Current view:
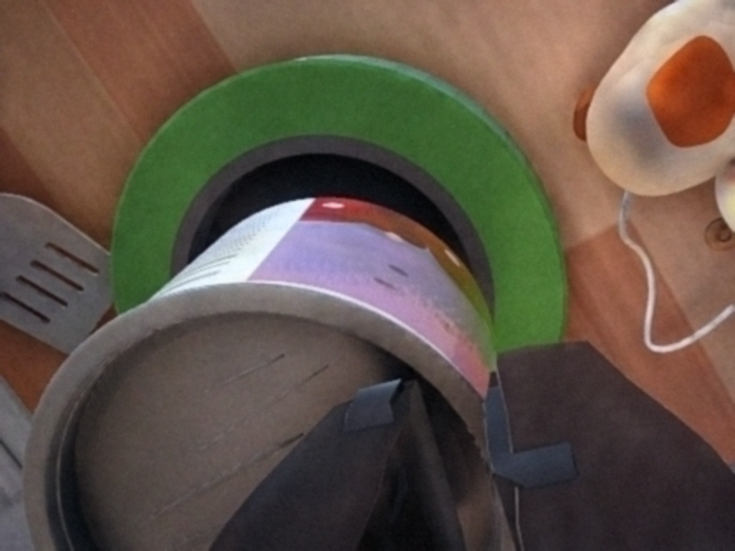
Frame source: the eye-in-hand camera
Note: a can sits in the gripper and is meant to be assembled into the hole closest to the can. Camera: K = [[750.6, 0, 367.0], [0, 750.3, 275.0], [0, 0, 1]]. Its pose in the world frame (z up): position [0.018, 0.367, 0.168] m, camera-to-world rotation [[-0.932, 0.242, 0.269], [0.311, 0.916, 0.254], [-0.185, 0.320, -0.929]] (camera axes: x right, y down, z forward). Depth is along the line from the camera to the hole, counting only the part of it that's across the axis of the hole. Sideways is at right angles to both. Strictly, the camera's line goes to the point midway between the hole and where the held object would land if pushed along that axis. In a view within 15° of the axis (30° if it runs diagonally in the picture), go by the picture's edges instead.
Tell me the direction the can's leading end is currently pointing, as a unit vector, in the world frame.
[0.08, 0.00, -1.00]
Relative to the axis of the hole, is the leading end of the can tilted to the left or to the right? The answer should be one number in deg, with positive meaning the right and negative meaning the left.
-3
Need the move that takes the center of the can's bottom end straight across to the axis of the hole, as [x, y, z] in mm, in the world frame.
[5.3, -4.5, 0.0]
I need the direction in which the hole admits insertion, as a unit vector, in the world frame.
[0.00, 0.00, -1.00]
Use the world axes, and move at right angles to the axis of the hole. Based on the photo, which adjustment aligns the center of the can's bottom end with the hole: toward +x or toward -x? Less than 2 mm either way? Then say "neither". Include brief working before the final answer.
Move to the right ≈ -6.9 mm, along [-0.67, 0.74, 0.00]
Move away from the viewer ≈ 0.9 mm, along [0.74, 0.67, 0.00]
x: -6.9 × -0.67 + 0.9 × 0.74 = 5.3 mm
Answer: +x
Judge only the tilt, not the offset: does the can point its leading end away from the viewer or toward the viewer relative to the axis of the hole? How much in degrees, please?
Away, 3°
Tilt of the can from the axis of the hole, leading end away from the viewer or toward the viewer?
Away
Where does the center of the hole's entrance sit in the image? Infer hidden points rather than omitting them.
[326, 301]
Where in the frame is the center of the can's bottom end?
[333, 355]
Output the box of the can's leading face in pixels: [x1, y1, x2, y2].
[177, 198, 495, 494]
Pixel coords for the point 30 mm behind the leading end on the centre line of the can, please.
[304, 432]
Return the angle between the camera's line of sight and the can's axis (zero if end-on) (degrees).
25°
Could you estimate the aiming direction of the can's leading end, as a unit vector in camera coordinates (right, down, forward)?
[0.11, -0.30, 0.95]
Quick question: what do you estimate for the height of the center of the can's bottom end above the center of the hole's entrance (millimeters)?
21.5 mm
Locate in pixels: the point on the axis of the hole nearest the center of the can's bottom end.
[300, 340]
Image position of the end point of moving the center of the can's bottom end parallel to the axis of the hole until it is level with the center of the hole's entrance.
[355, 314]
